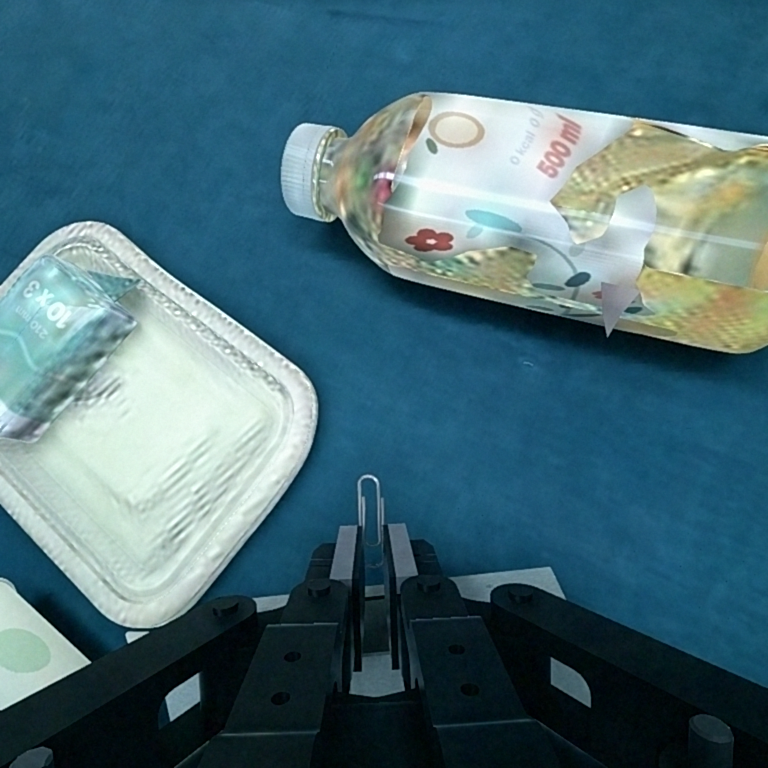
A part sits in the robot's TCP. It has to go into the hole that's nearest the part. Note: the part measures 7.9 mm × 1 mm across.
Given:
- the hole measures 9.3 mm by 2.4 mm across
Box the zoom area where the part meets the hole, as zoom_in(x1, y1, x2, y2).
zoom_in(250, 430, 460, 640)
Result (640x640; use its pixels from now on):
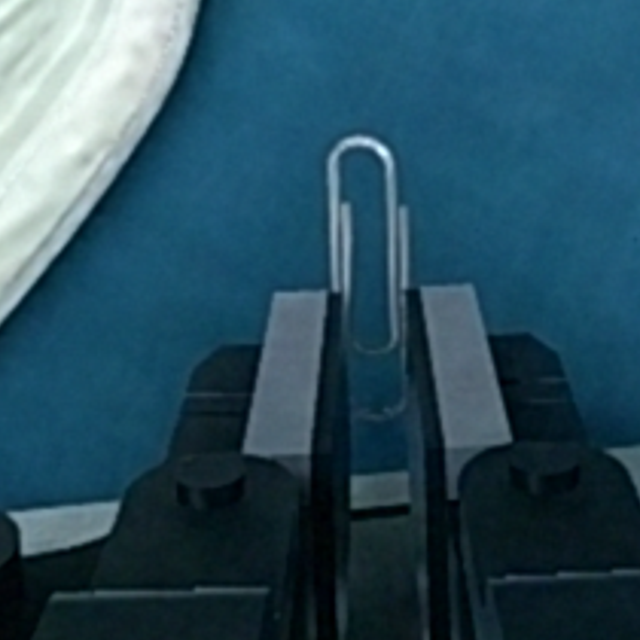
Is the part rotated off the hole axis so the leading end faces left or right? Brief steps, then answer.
Leading end at [375, 421]
20 mm back along its center line: [368, 222]
If it were straight, that would be at [341, 225]
The difference has a component of 27.2 px right
At about 10.35 px/mm, that's 27.2 / 10.35 = 2.6 mm
Its tail end leans asin(2.6 / 20) = 7° that way, so its leading end points left
So: left
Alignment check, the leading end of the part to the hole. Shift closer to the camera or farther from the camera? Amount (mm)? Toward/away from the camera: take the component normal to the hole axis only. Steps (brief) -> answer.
Leading end at [375, 421], hole at [367, 513]
Gap along the axis ≈ 11.6 mm
Pushed straight in, it lands at [394, 532]
Its miss has a component of 24.5 px closer to the camera
Scale that way ≈ 5.05 px/mm
Offset = 24.5 / 5.05 = 4.9 mm
So: farther, 4.9 mm
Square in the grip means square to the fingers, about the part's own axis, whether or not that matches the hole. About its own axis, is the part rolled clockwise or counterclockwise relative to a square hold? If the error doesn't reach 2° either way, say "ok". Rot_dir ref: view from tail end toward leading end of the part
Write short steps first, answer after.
Across its leading end, its midline runs from [345, 418] to [405, 424]
Square in the fingers, that would run from [343, 422] to [406, 420]
So it's rolled about 17° clockwise
So: clockwise
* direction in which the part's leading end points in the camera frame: [0.03, 1.00, 0.09]
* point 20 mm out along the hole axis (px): [334, 325]
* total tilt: 8°
